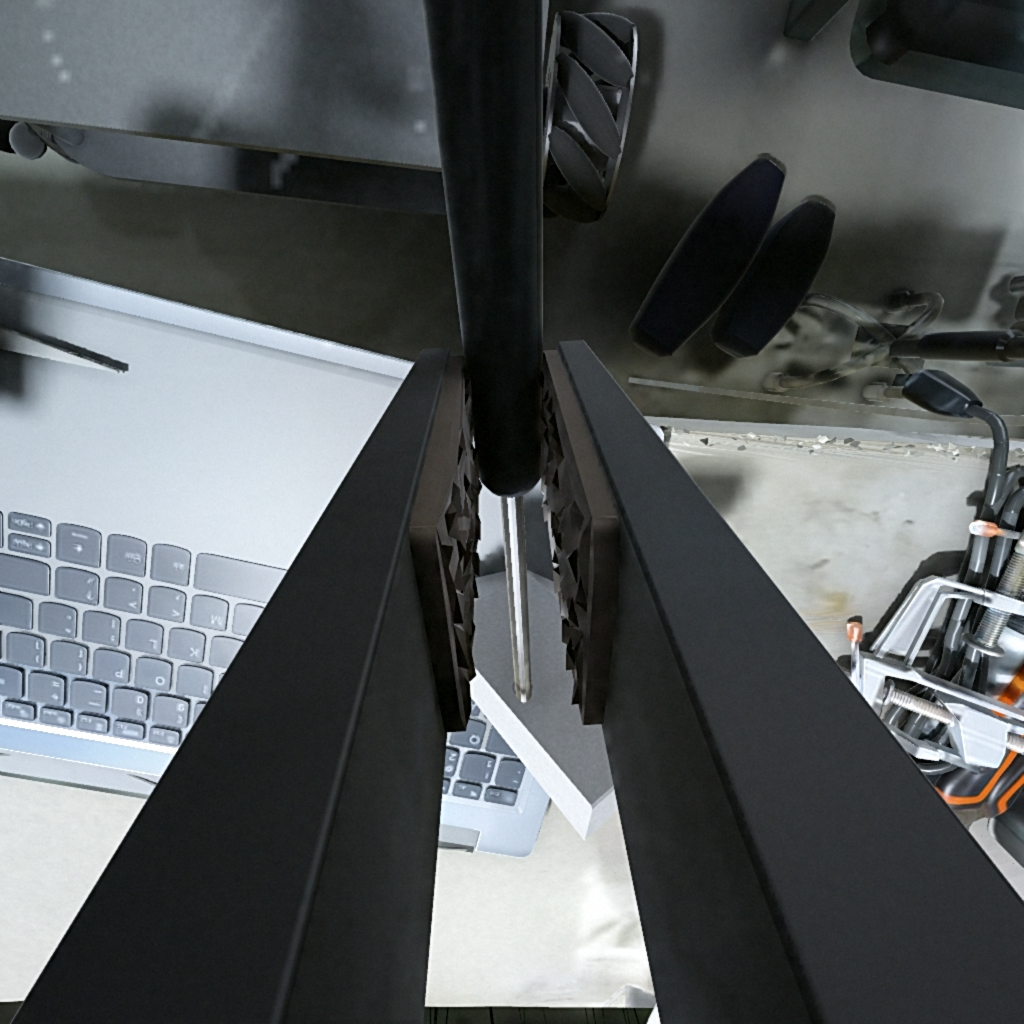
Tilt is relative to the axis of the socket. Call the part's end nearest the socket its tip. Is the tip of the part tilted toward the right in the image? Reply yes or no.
yes

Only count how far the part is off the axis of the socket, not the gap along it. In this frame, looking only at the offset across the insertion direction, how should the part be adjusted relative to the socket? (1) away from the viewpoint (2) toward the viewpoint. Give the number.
1

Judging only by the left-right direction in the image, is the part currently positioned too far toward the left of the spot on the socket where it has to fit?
No

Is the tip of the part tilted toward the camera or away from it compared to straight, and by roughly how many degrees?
Away from the camera, 5°

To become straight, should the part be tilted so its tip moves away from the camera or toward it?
It should be tilted so its tip moves toward the camera.

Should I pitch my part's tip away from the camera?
No.
